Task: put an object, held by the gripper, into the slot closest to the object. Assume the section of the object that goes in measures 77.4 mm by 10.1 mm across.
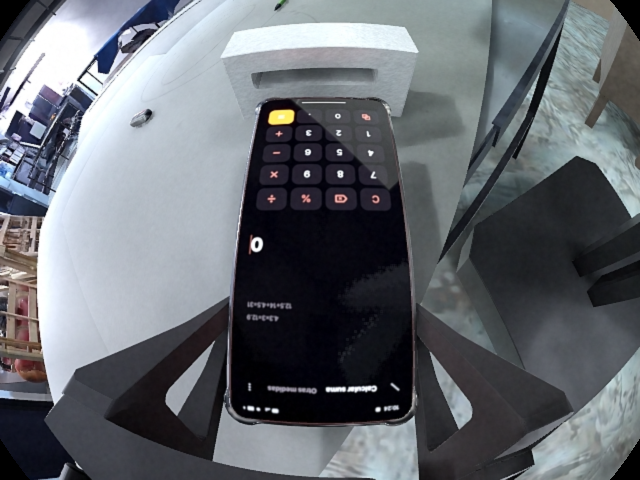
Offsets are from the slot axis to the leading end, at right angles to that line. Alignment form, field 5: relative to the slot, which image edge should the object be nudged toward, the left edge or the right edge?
Left edge
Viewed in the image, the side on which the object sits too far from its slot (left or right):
Right
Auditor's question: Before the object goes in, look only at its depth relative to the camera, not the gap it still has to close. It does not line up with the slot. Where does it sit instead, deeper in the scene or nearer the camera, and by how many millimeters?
Deeper in the scene, 2 mm
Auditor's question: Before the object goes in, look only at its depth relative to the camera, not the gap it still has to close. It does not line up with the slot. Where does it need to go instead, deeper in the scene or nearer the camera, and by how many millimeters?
Nearer the camera, 2 mm
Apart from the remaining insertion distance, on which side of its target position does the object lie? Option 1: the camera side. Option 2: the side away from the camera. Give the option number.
2
